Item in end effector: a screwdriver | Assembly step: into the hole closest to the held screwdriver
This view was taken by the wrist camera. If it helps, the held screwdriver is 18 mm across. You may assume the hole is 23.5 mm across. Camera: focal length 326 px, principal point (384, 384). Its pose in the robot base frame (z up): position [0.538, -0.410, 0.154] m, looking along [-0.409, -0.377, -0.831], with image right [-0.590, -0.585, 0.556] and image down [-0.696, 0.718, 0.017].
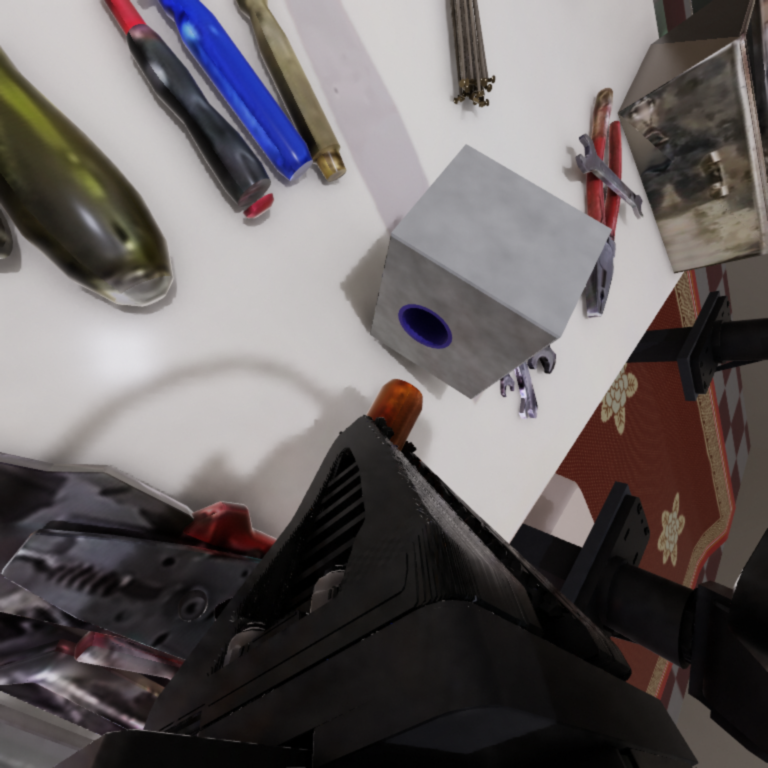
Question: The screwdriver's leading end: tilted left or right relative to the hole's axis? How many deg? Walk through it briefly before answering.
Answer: Leading end at (405, 390)
10 mm back along its center line: (394, 412)
If it were straight, that would be at (392, 411)
The difference has a component of 2.2 px right
At about 2.7 px/mm, that's 2.2 / 2.7 = 0.8 mm
Its back end leans asin(0.8 / 10) = 5° that way, so its leading end points left
So: 5° left
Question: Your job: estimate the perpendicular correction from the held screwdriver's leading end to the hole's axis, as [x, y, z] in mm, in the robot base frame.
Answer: [2.4, 0.2, -11.3]
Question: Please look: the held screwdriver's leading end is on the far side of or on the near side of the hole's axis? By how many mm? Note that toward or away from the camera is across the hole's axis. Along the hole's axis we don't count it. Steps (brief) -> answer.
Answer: Leading end at (405, 390), hole at (424, 327)
Gap along the axis ≈ 32.7 mm
Pushed straight in, it lands at (445, 328)
Its miss has a component of 11.1 px to the near side
Scale that way ≈ 1.29 px/mm
Offset = 11.1 / 1.29 = 8.6 mm
So: 8.6 mm to the near side
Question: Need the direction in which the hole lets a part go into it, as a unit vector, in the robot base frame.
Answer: [0.09, -1.00, 0.00]
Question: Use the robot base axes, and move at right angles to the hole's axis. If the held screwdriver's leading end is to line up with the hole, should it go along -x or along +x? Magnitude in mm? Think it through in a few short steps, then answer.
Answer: Move right ≈ -7.8 mm, along [-0.86, -0.08, 0.50]
Move to the far side ≈ 8.6 mm, along [-0.50, -0.04, -0.87]
x: -7.8 × -0.86 + 8.6 × -0.5 = 2.4 mm
So: 2.4 mm +x
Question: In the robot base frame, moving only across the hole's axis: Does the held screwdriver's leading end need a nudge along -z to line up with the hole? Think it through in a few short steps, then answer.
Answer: Move right ≈ -7.8 mm, along [-0.86, -0.08, 0.50]
Move to the far side ≈ 8.6 mm, along [-0.50, -0.04, -0.87]
z: -7.8 × 0.5 + 8.6 × -0.87 = -11.4 mm
So: yes
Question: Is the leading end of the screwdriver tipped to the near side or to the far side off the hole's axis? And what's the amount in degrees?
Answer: 2° to the far side
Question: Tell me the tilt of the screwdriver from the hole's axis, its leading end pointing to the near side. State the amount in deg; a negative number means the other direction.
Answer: -2
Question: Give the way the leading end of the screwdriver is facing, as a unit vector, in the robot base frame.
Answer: [0.14, -0.99, -0.07]
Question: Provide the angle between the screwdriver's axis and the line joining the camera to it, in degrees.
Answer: 67
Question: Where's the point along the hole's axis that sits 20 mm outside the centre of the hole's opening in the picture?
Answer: (401, 361)
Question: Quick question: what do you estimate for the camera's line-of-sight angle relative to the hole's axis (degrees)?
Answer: 58
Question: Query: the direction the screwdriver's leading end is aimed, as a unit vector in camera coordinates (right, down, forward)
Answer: [0.45, -0.81, 0.38]
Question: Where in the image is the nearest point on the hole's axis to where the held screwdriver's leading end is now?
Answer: (385, 385)
